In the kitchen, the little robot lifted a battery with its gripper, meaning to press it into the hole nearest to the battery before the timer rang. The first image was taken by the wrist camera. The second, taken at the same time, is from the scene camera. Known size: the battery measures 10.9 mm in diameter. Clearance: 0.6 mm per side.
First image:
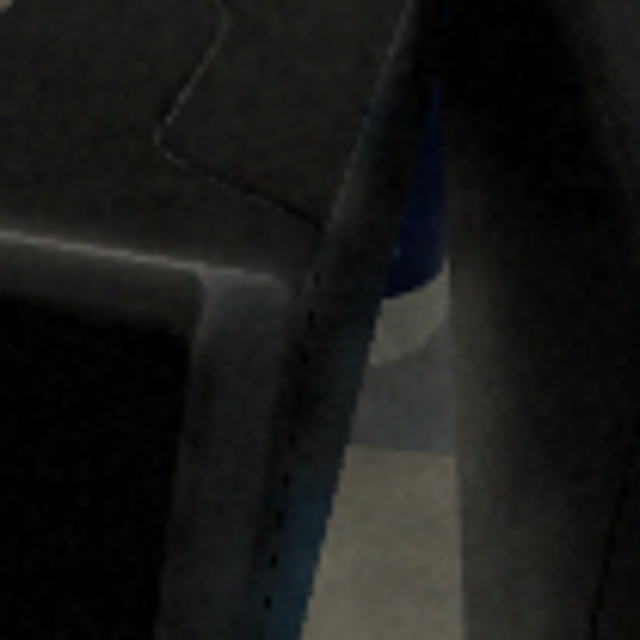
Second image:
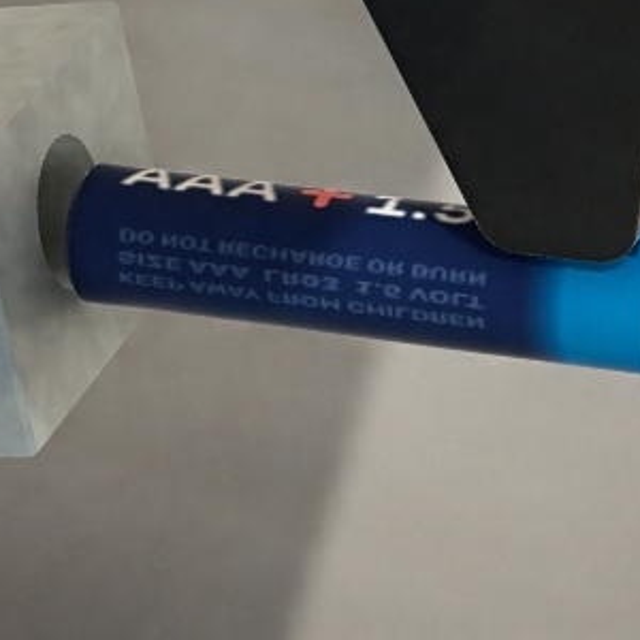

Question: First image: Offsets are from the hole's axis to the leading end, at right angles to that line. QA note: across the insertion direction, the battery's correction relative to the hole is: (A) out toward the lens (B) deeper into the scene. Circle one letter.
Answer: A
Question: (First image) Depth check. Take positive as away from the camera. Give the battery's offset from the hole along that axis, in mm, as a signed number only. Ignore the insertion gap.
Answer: +1.6
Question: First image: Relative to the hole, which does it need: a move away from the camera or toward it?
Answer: toward
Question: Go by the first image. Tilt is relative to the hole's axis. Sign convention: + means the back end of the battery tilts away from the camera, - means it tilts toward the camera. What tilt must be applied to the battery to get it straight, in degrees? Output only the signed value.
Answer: -9
